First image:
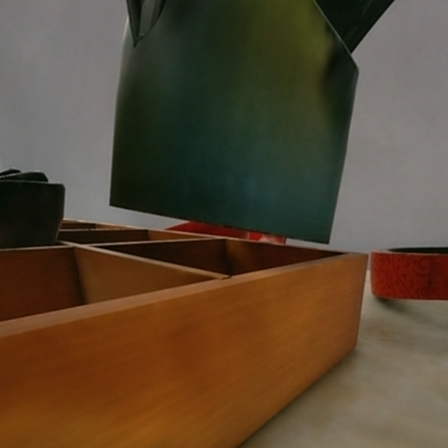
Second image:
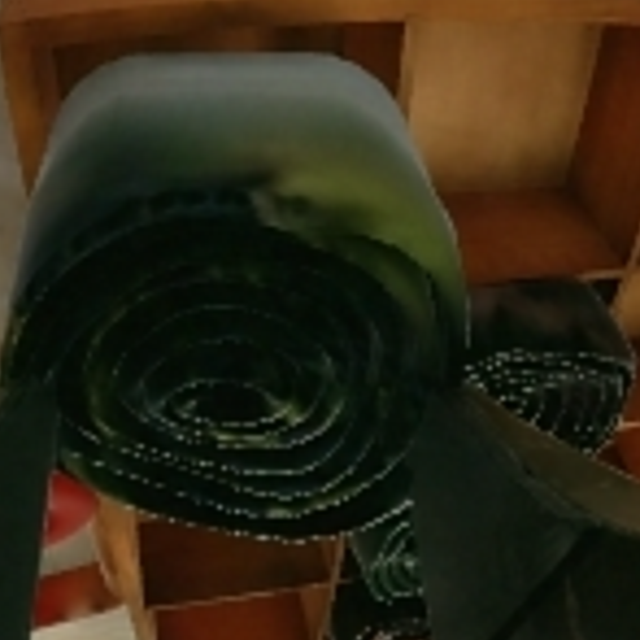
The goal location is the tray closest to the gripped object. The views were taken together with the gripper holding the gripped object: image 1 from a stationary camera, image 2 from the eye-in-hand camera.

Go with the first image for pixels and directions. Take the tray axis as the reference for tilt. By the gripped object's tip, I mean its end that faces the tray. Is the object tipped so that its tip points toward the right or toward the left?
Its tip points toward the left.
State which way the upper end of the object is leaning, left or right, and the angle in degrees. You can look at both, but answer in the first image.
Right, 8 degrees
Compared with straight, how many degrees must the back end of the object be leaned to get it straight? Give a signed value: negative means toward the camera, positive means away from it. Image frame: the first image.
-5°
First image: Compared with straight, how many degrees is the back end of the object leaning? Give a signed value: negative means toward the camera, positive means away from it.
+5°
